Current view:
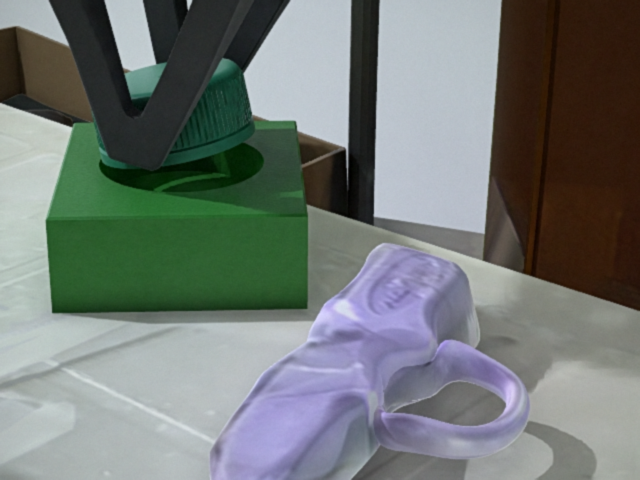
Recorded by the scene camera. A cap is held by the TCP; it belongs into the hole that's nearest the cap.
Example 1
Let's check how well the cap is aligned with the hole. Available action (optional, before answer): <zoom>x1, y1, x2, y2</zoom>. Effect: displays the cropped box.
<zoom>0, 30, 290, 320</zoom>
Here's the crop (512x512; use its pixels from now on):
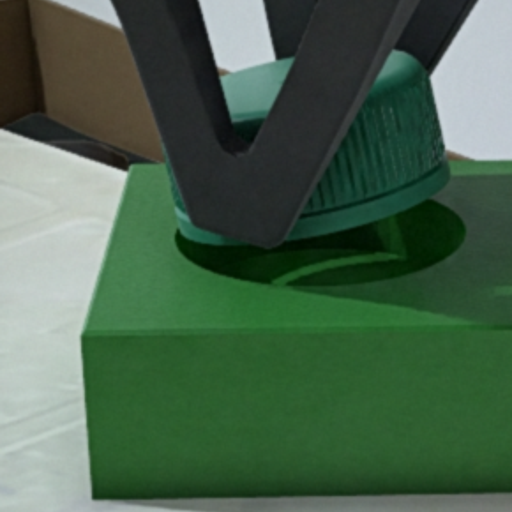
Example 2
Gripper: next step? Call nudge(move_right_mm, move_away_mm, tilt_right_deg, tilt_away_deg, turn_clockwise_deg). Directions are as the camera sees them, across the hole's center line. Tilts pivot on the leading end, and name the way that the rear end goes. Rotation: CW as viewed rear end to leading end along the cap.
nudge(0.7, -0.2, 10, -6, 0)
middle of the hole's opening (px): [321, 232]
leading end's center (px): [315, 199]
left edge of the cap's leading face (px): [179, 226]
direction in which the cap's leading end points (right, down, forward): [0.18, 0.93, 0.32]
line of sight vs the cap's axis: 76 degrees
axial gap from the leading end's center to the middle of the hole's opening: 5 mm
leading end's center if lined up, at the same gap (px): [320, 200]
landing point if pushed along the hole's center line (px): [316, 232]
